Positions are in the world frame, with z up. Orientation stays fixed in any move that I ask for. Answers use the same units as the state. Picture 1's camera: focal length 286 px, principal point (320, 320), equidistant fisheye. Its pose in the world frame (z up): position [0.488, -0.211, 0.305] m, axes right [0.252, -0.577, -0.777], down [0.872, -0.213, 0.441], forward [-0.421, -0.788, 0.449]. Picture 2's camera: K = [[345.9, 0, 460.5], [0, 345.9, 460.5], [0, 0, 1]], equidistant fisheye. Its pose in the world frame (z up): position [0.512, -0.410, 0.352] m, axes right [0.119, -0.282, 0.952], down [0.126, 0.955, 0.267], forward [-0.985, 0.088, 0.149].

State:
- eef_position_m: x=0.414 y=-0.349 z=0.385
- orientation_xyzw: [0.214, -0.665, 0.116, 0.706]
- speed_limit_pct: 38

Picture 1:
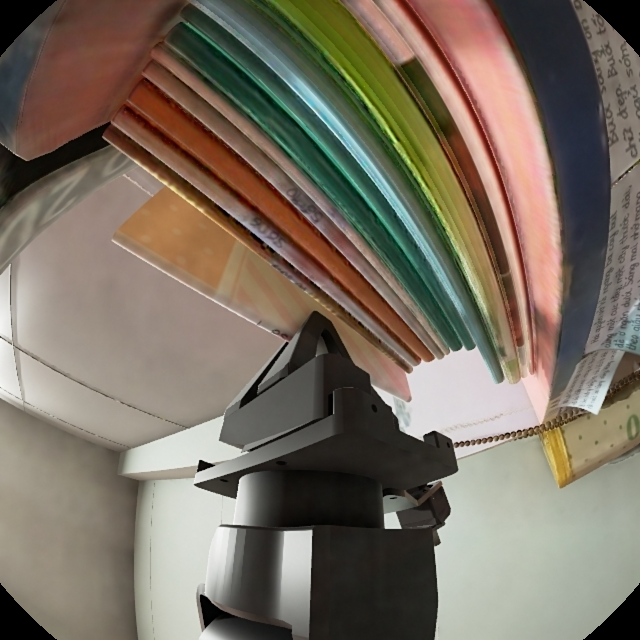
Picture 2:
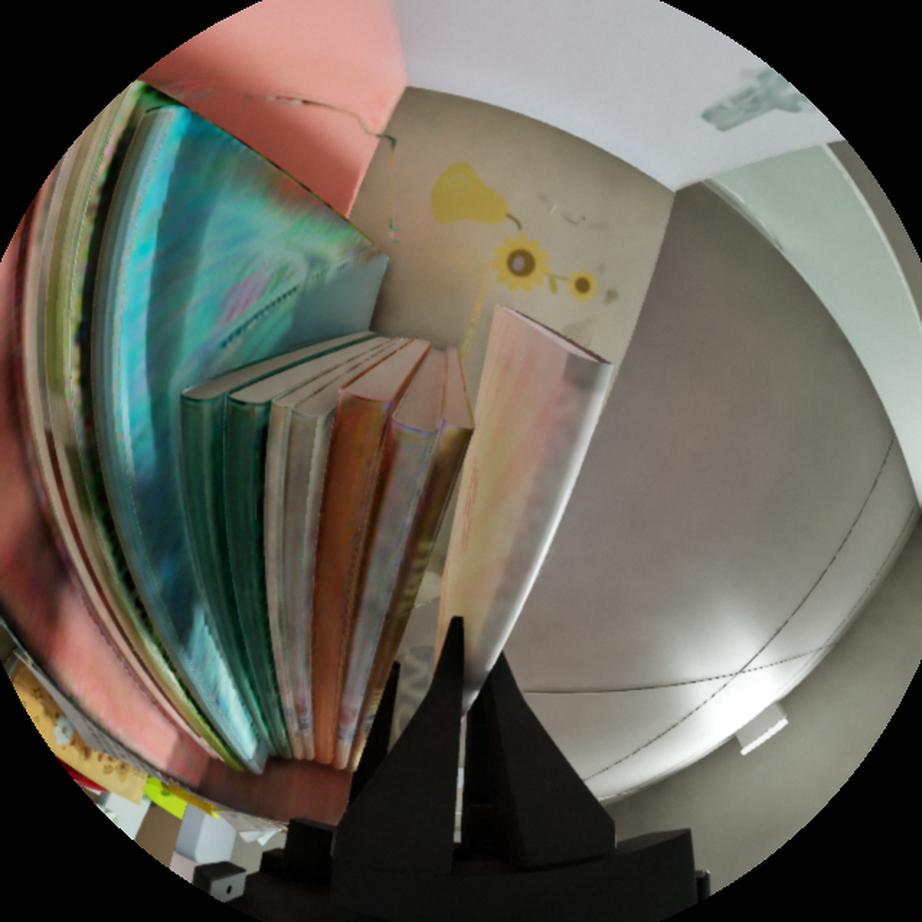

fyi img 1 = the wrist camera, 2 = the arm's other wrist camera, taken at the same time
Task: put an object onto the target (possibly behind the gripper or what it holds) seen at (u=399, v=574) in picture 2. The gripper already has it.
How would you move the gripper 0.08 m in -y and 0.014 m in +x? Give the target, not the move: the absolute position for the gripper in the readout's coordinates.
x=0.428 y=-0.429 z=0.385
